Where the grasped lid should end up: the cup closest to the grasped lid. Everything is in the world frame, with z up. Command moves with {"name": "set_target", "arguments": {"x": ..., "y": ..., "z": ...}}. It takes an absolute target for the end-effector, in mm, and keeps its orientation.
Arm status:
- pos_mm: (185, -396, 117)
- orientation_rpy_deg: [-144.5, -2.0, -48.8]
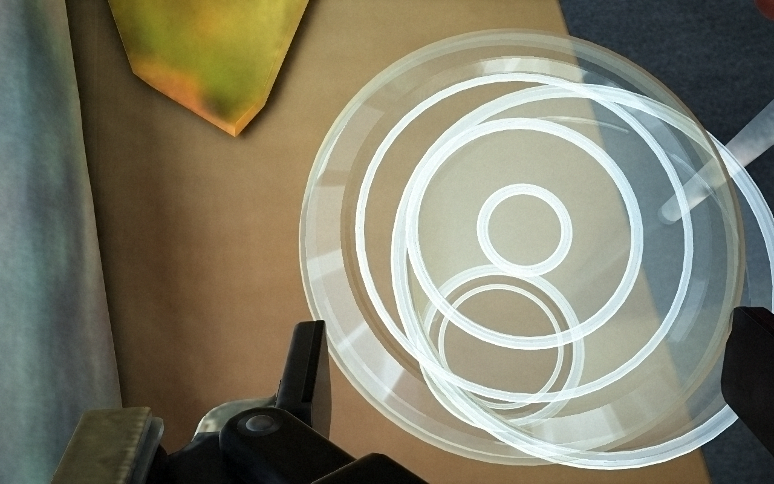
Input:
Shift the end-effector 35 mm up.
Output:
{"name": "set_target", "arguments": {"x": 185, "y": -396, "z": 152}}
